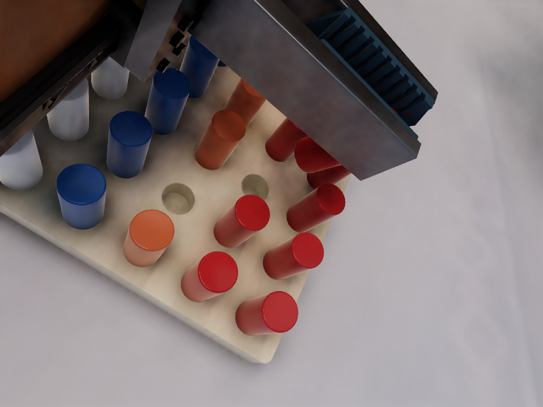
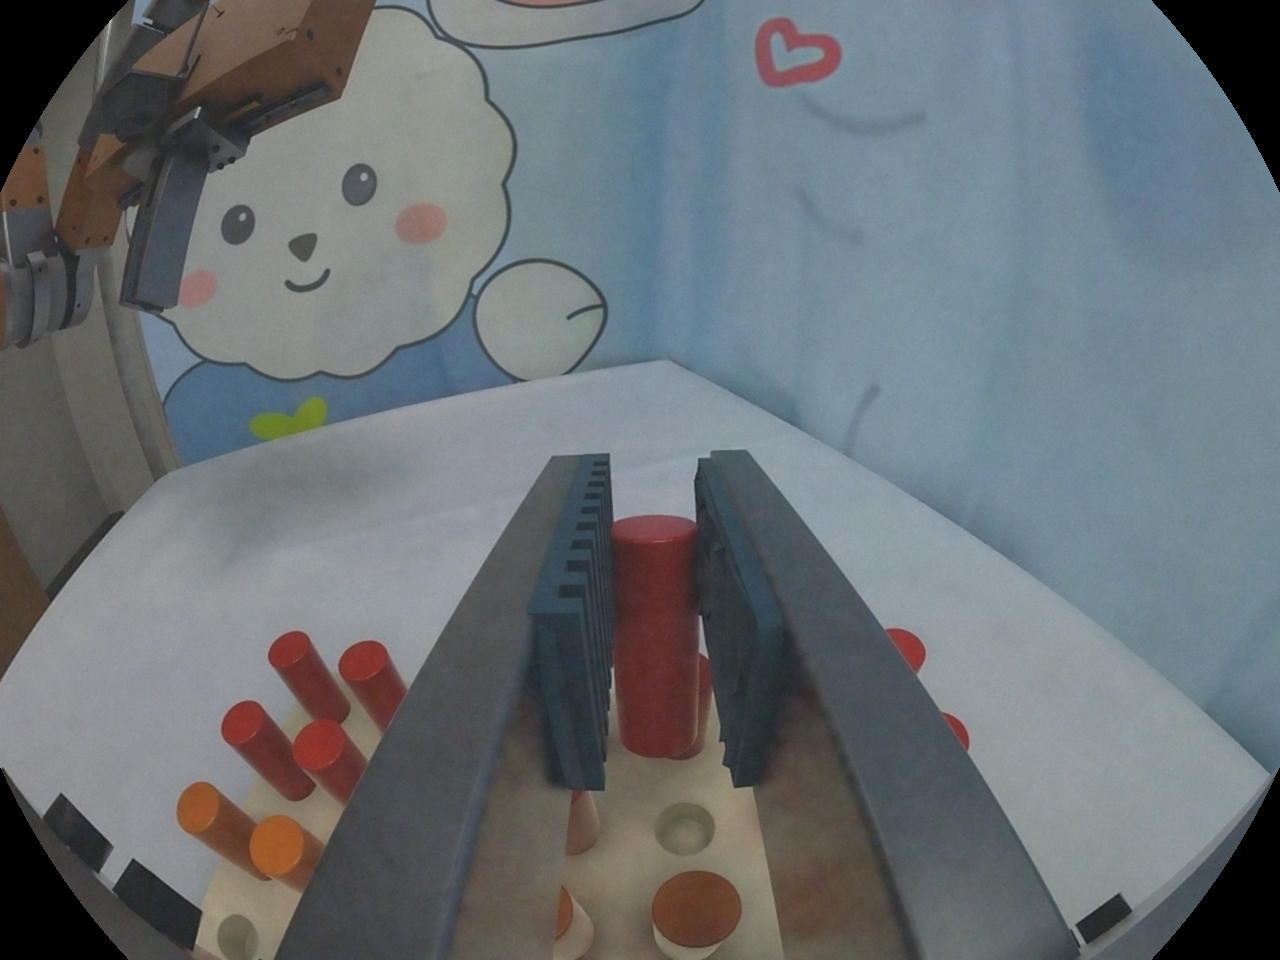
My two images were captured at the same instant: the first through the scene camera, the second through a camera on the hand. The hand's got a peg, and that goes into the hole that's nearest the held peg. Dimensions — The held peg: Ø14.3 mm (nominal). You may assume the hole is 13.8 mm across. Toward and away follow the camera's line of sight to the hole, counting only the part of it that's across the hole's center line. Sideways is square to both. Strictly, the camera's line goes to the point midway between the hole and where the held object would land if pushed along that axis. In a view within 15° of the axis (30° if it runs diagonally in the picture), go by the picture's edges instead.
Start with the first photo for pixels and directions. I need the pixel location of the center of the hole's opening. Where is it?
[255, 187]
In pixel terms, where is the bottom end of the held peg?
[306, 156]
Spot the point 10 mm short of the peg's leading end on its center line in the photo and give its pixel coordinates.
[324, 150]
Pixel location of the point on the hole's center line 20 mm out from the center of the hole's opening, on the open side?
[273, 170]
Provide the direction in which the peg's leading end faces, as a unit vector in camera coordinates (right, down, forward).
[-0.64, 0.14, 0.76]
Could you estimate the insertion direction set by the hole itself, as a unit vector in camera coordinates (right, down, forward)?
[-0.41, 0.33, 0.85]
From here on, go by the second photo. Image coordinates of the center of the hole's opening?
[684, 827]
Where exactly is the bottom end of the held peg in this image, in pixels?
[657, 734]
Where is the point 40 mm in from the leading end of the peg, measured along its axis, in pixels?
[652, 527]
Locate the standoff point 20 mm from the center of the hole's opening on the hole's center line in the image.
[687, 795]
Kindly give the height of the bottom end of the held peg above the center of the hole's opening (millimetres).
34.4 mm
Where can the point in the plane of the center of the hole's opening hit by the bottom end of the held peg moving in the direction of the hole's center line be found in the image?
[659, 804]
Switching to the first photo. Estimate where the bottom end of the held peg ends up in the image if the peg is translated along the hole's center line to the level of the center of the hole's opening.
[272, 186]
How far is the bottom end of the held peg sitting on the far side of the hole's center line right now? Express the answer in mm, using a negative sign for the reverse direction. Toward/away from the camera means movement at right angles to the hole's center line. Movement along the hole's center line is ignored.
+7.0
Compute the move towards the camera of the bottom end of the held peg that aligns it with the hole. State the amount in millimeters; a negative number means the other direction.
+7.0
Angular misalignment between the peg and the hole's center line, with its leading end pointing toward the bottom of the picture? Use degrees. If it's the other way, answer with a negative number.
-17
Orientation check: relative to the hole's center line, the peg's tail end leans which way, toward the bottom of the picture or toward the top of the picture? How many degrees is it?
down, 17°
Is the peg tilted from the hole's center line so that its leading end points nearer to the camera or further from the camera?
nearer
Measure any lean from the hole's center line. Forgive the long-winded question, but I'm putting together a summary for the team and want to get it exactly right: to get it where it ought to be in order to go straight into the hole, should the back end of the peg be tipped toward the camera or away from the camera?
Toward
